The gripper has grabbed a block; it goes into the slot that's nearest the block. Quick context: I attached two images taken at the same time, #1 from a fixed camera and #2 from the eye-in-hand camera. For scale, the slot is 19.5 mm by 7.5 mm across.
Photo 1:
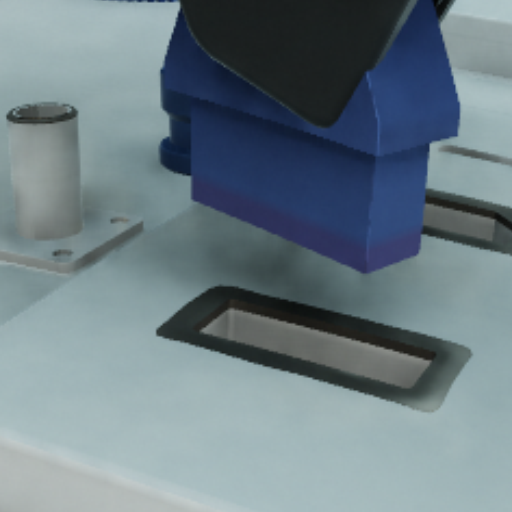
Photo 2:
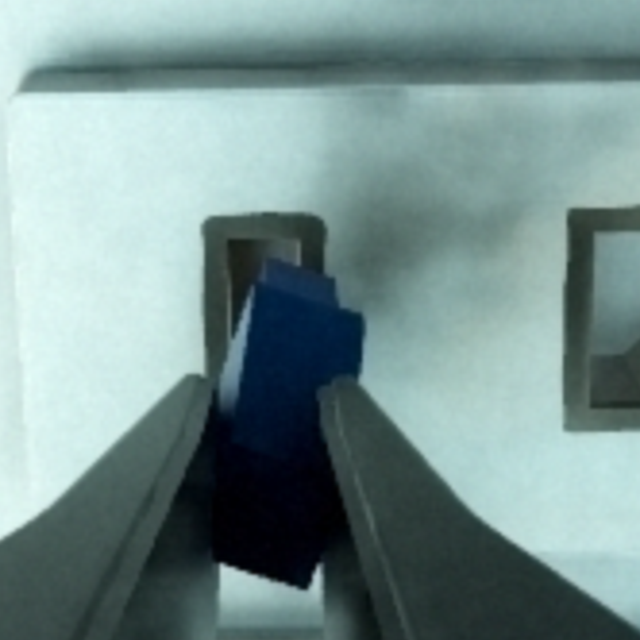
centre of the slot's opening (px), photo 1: (314, 340)
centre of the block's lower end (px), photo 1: (301, 225)
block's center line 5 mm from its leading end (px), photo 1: (304, 165)
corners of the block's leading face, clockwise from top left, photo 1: (190, 201), (246, 185), (420, 253), (366, 275)
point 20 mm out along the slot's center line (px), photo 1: (326, 101)
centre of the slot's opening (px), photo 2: (265, 330)
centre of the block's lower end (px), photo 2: (270, 355)
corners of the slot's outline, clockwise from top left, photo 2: (225, 238), (301, 237), (304, 419), (230, 419)
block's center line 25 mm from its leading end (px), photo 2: (269, 513)
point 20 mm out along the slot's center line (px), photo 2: (266, 431)
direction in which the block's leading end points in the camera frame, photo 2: [0.06, -0.22, 0.97]
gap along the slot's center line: 9.5 mm
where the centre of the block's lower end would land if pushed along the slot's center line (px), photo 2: (269, 312)
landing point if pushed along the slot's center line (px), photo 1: (295, 332)
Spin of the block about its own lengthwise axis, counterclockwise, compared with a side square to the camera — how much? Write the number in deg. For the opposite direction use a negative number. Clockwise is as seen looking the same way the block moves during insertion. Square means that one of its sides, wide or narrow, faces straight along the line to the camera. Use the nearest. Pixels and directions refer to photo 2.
-17
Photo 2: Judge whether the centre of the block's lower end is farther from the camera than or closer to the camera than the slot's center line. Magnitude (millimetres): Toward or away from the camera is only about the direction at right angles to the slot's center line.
closer, 1.9 mm
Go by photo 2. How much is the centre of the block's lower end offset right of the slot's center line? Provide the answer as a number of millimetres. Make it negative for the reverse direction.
0.5
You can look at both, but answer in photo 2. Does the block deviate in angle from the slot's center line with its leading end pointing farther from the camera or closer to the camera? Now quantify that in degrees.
closer, 1°
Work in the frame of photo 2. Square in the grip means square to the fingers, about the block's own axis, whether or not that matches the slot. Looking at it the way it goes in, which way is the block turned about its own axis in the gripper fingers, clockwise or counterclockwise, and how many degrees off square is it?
19° clockwise
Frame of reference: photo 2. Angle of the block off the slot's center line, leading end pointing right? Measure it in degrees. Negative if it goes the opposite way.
1
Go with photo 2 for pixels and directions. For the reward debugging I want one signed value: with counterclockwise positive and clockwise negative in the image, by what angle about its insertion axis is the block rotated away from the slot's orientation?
-19°
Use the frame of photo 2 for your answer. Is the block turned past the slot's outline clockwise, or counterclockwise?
clockwise
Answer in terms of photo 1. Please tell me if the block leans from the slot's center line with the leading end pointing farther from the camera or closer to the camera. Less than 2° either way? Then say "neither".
neither
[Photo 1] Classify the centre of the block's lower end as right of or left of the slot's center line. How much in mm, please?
left, 1.6 mm
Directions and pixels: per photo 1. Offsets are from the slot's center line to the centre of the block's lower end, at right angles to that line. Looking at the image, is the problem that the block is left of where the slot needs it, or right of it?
It's left of it.
